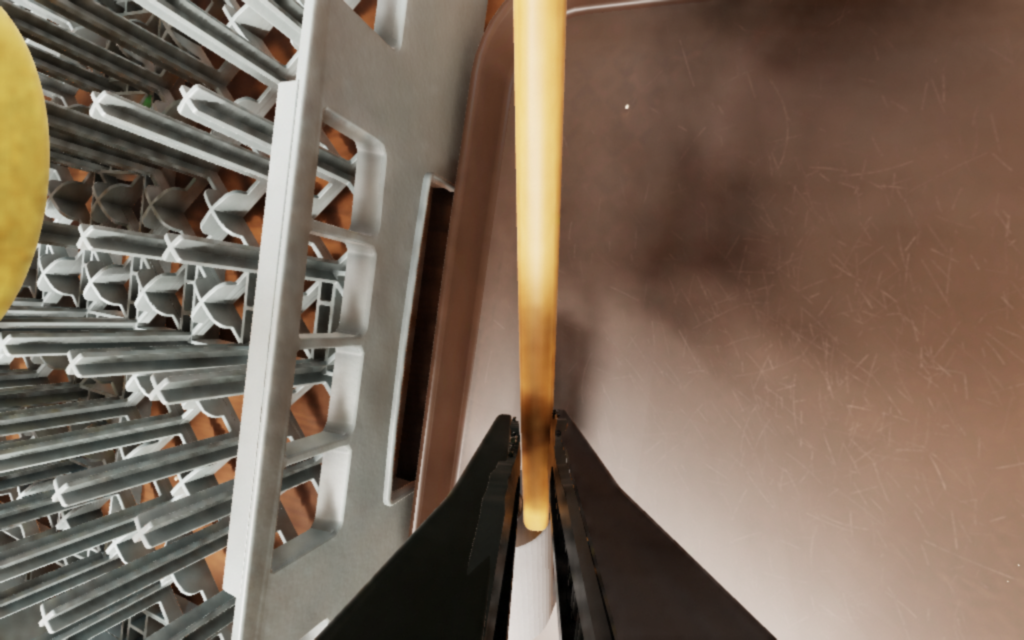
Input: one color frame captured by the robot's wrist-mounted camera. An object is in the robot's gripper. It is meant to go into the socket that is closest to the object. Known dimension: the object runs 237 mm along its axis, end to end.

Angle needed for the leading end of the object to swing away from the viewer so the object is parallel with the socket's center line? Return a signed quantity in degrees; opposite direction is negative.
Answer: -1
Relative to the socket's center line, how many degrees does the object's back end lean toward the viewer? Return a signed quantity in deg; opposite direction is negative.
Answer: +1
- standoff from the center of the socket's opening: 0.1 mm
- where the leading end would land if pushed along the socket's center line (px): (536, 521)
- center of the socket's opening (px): (505, 504)
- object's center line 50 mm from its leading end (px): (537, 380)
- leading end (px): (536, 521)
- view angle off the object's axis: 34°
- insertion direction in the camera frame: [0.04, 0.87, 0.49]
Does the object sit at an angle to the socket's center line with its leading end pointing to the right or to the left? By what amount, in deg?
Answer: left, 1°
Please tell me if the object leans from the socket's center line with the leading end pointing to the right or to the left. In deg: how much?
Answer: left, 1°
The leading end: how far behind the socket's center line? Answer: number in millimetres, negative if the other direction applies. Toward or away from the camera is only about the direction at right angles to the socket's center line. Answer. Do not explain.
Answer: -6.0
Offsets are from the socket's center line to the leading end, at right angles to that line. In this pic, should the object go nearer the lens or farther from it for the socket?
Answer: Farther
